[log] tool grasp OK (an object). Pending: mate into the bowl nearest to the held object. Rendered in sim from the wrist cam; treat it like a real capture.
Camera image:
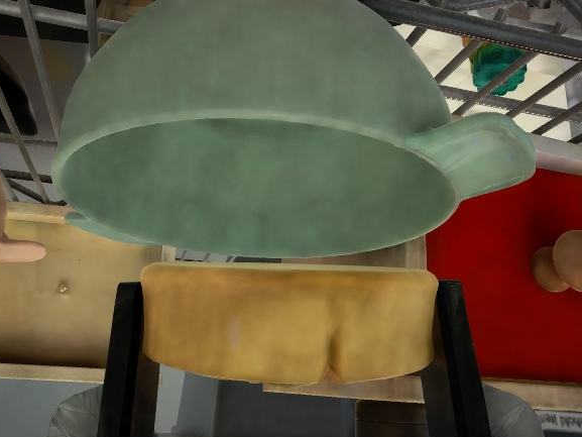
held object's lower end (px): [287, 265]
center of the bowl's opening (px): [254, 209]
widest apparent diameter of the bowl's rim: 390 px
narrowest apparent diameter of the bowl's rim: 134 px
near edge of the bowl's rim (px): [249, 117]
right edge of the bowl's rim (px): [441, 217]
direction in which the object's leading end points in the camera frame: [0.03, -1.00, 0.02]
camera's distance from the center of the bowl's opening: 16.3 cm
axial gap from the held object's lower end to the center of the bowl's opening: 22 mm
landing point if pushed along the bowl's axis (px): [290, 184]
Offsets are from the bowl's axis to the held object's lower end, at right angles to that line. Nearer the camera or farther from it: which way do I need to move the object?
Farther from it.
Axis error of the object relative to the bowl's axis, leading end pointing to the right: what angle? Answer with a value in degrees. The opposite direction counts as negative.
-1
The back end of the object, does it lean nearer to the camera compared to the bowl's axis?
no
